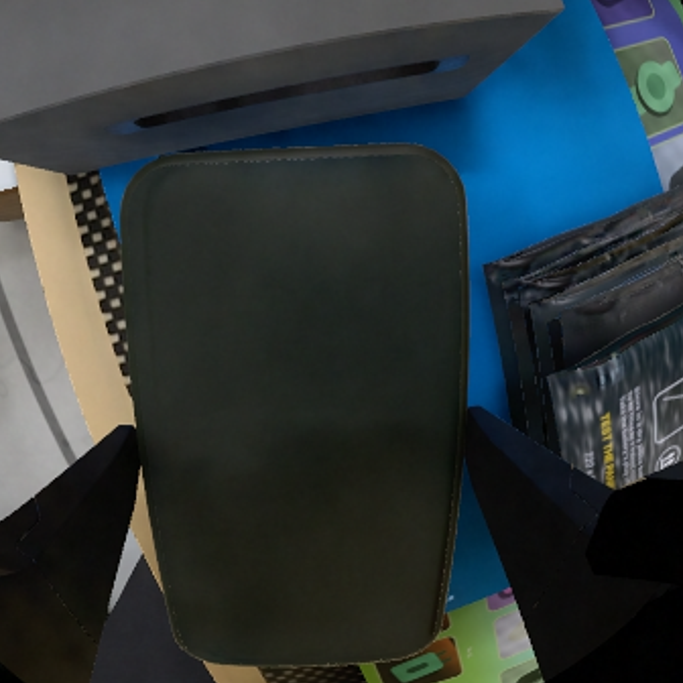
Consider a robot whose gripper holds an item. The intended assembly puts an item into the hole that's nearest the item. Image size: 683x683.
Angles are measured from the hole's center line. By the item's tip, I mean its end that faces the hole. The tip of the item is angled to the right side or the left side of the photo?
It is angled to the right side.

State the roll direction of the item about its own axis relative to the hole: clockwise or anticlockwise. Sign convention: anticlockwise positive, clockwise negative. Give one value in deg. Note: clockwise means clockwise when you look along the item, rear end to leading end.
-1.4

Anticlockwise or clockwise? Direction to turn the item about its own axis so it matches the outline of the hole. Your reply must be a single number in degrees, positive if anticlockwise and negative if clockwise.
1.4

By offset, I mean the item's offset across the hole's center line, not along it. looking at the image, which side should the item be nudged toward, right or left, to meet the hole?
right

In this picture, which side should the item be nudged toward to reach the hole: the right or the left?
It should be nudged toward the right.

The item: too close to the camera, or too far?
Too close

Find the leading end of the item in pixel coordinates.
(290, 148)

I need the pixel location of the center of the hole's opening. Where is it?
(286, 92)

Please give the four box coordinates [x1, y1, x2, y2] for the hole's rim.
[135, 62, 440, 126]

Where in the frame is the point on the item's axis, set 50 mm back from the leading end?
(298, 361)

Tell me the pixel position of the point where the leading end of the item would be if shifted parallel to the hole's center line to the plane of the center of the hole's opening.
(277, 82)

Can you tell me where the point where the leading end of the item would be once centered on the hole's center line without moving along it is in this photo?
(299, 153)
